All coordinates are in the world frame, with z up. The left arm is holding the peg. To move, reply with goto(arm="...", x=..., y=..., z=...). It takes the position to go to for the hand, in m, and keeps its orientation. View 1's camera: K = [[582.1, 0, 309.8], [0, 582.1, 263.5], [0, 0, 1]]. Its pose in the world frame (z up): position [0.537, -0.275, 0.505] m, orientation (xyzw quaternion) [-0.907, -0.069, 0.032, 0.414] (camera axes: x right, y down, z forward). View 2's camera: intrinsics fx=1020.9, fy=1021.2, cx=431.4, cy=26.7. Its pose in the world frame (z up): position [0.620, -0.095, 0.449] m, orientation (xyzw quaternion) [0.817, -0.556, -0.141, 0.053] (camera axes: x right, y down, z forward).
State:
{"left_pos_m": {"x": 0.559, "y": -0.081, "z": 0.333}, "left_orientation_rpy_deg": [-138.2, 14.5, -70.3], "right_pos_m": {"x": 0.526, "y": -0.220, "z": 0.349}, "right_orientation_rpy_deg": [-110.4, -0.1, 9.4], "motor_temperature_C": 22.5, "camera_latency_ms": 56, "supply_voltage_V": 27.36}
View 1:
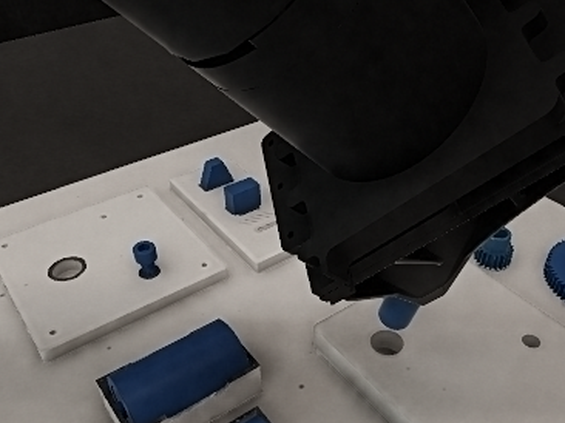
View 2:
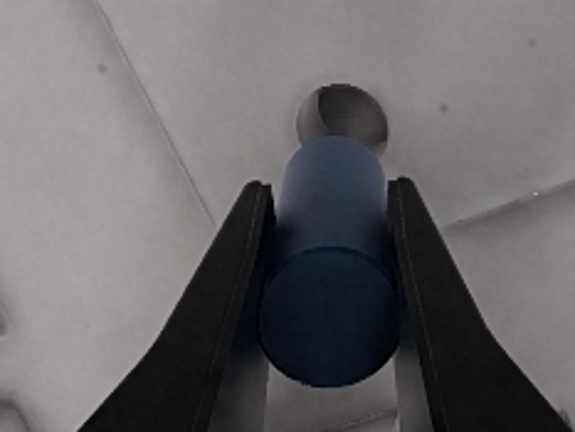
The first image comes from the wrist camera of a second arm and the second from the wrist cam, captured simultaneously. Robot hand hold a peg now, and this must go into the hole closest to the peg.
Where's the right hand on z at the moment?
0.349 m
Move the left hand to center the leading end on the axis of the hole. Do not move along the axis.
goto(arm="left", x=0.557, y=-0.076, z=0.333)
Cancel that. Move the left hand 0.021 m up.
goto(arm="left", x=0.559, y=-0.081, z=0.354)
